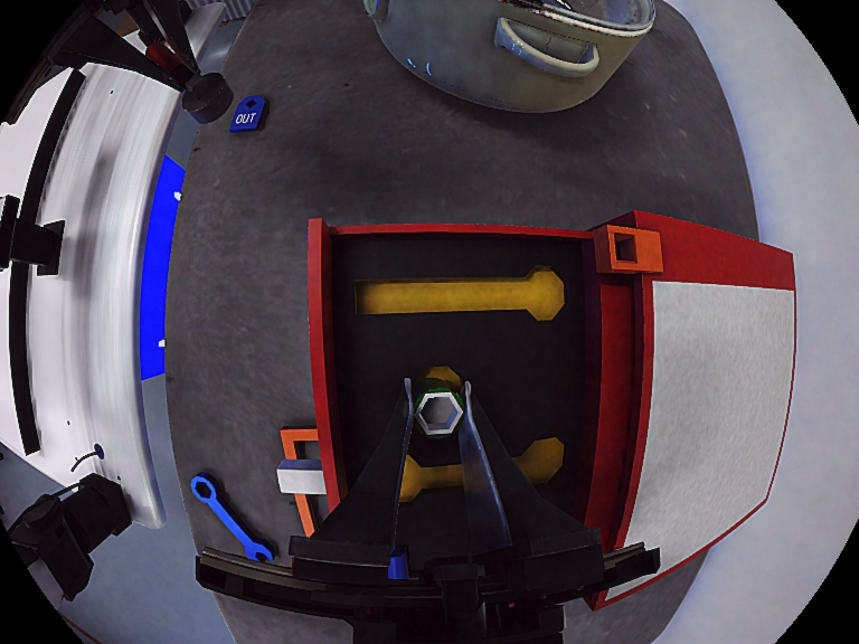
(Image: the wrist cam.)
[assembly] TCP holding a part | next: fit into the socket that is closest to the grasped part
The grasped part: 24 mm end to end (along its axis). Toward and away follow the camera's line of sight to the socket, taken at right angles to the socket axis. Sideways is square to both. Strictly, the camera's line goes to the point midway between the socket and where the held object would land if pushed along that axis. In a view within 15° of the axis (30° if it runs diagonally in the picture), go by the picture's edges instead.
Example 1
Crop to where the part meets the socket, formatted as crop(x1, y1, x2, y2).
crop(360, 340, 480, 460)
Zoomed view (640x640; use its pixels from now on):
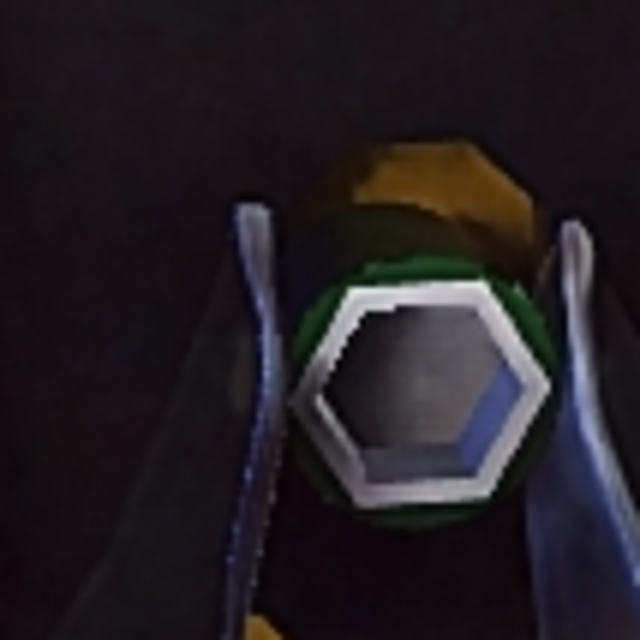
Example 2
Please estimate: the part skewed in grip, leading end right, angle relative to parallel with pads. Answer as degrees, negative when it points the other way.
0
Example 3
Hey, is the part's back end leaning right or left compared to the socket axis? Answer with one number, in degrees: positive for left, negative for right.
0
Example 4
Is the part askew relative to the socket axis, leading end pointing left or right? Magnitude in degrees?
0°
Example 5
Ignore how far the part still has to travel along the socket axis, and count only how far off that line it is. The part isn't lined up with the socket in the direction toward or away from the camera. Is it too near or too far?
Too far
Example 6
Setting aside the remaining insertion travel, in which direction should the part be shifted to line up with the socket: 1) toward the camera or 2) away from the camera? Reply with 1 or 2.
1
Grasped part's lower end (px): [381, 321]
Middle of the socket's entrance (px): [414, 276]
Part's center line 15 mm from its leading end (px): [404, 365]
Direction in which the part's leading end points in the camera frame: [-0.12, 0.00, 0.99]
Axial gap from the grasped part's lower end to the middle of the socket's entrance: 1 mm
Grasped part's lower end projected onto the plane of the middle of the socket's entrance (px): [380, 319]
